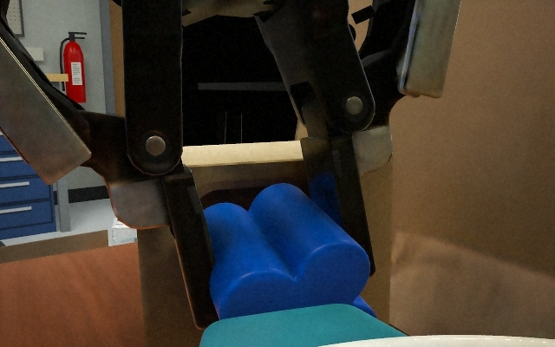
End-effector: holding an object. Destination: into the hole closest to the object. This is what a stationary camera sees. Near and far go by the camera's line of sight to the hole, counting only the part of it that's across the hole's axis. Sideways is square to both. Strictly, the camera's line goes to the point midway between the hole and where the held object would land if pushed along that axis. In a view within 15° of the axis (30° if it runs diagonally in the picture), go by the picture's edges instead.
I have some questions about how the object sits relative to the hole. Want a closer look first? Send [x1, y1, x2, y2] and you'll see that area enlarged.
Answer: [140, 147, 340, 347]
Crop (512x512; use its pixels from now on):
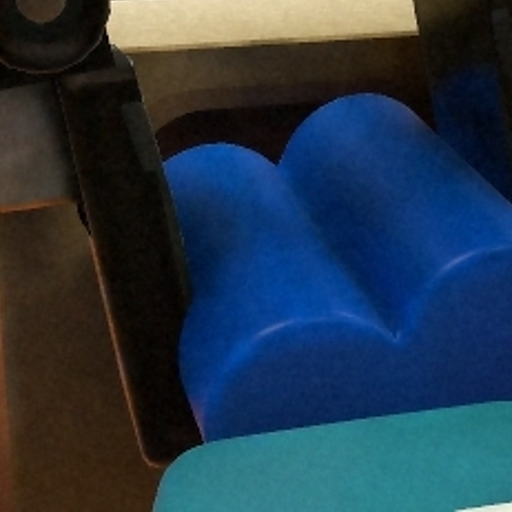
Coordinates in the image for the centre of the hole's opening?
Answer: (284, 246)
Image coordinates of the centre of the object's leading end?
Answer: (298, 253)
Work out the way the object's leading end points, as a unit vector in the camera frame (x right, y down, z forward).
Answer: [-0.32, -0.31, 0.90]
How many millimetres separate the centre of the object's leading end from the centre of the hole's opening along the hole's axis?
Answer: 8 mm
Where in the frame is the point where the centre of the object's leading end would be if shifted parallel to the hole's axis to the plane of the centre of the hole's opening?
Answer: (285, 232)
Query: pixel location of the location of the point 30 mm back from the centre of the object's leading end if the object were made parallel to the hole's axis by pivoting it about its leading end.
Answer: (361, 353)
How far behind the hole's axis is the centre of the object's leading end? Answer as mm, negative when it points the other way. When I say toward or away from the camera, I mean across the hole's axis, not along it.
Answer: -1
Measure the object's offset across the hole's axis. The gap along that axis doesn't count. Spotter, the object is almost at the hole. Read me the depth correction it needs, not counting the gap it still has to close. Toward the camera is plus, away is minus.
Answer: -1 mm
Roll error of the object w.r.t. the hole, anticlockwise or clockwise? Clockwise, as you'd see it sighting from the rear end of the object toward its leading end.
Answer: Anticlockwise
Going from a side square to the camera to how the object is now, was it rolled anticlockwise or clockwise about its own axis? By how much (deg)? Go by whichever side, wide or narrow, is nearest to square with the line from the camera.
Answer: Clockwise, 15 degrees
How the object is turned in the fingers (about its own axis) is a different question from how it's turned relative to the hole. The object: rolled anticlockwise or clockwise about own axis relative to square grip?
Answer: Anticlockwise
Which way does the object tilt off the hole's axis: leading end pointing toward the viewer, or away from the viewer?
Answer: Toward
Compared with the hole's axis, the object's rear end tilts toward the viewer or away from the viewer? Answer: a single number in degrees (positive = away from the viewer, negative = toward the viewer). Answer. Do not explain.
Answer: 10
